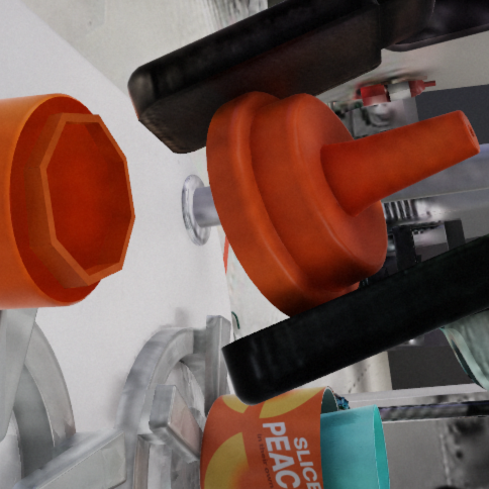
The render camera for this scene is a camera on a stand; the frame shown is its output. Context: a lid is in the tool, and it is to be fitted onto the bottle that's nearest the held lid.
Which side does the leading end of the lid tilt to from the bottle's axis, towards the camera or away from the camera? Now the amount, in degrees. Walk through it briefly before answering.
If it were straight, the lid would be seen about 77° from end-on
It's seen about 64° from end-on
Its back end leans 77 - 64 = 13° towards the camera, so its leading end points away from the camera
So: 13° away
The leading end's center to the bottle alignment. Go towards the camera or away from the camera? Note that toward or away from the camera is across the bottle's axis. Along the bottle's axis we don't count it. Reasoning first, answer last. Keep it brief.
Leading end at (275, 208), bottle at (94, 196)
Gap along the axis ≈ 30.9 mm
Pushed straight on, it lands at (90, 234)
Its miss has a component of 8.6 px towards the camera
Scale that way ≈ 3.2 px/mm
Offset = 8.6 / 3.2 = 2.7 mm
So: away
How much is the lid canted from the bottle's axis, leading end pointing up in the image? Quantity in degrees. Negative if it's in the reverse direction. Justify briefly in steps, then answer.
Leading end at (275, 208)
30 mm back along its center line: (459, 121)
If it were straight, that would be at (479, 179)
The difference has a component of 60.3 px up in the image
At about 7.29 px/mm, that's 60.3 / 7.29 = 8.3 mm
Its back end leans asin(8.3 / 30) = 16° that way, so its leading end points down in the image
So: -16
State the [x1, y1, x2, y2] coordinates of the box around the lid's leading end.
[199, 104, 337, 322]
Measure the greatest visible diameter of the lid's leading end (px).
235
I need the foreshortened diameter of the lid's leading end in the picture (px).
106
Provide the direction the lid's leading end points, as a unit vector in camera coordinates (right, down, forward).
[-0.82, 0.43, 0.38]
